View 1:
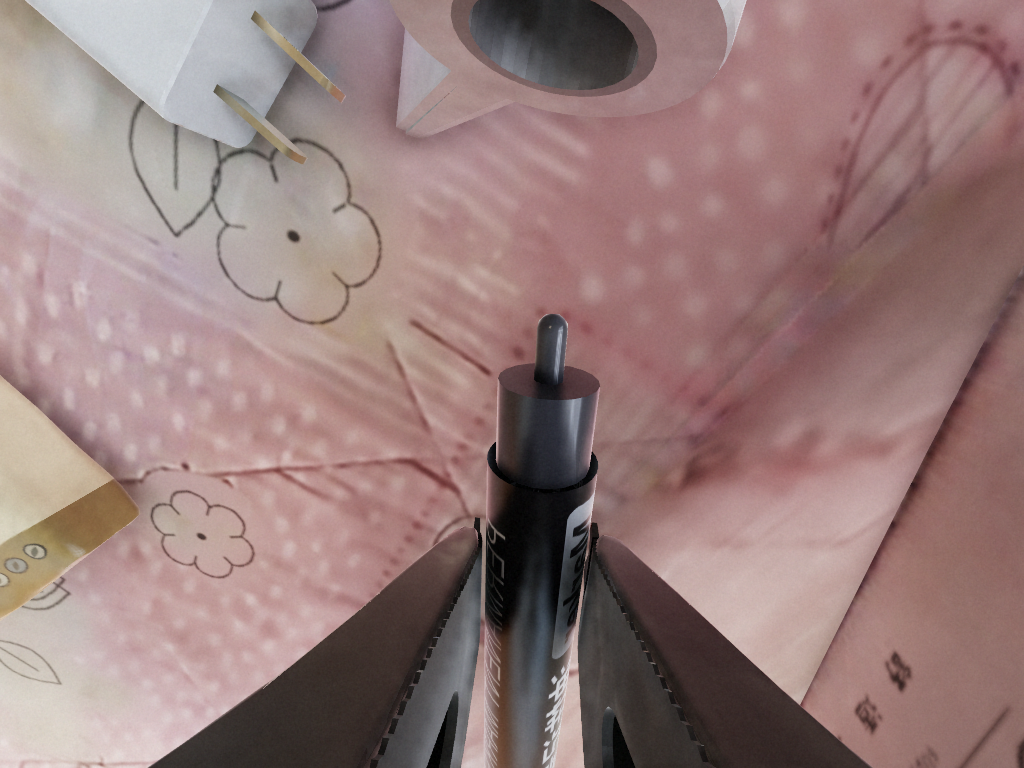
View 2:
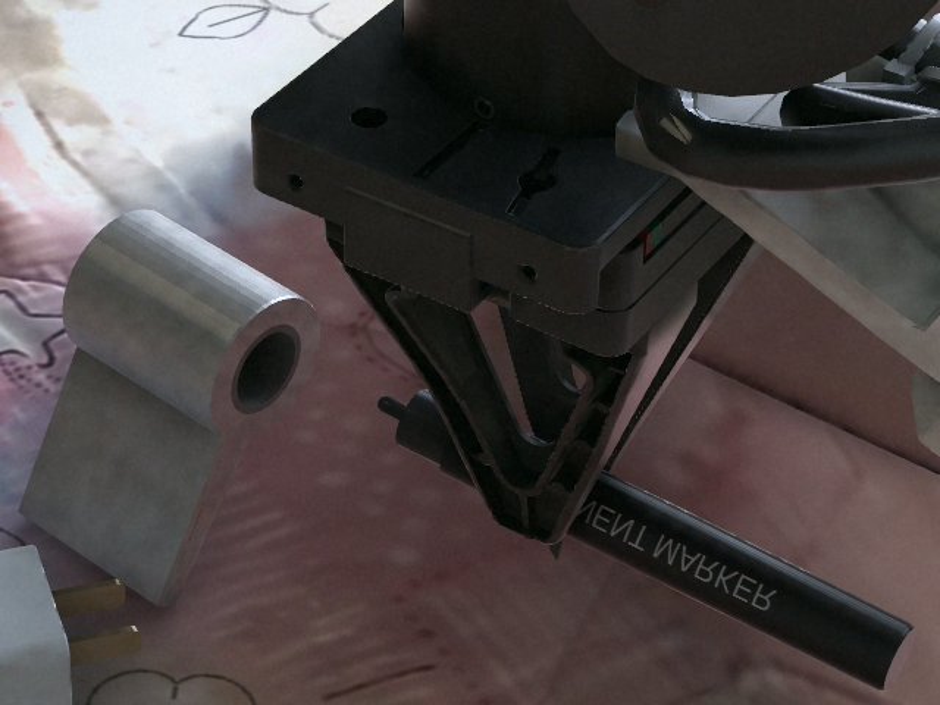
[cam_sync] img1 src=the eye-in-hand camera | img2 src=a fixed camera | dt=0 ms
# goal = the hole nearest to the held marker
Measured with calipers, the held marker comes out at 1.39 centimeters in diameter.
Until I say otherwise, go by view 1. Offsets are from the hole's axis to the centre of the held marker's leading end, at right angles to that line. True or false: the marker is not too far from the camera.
True
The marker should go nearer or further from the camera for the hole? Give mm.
Further, 2.5 mm.
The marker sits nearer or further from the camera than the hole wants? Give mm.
Nearer, 2.5 mm.
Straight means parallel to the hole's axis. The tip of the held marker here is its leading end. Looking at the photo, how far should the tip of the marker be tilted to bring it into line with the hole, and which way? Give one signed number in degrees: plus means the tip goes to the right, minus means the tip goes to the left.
9.3°
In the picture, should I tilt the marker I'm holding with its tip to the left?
No
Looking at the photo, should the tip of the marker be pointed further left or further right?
It should be pointed further right.
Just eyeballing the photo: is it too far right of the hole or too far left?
It's too far right.
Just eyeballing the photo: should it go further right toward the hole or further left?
It should go further left.
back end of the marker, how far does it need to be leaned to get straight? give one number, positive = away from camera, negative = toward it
-4.0°
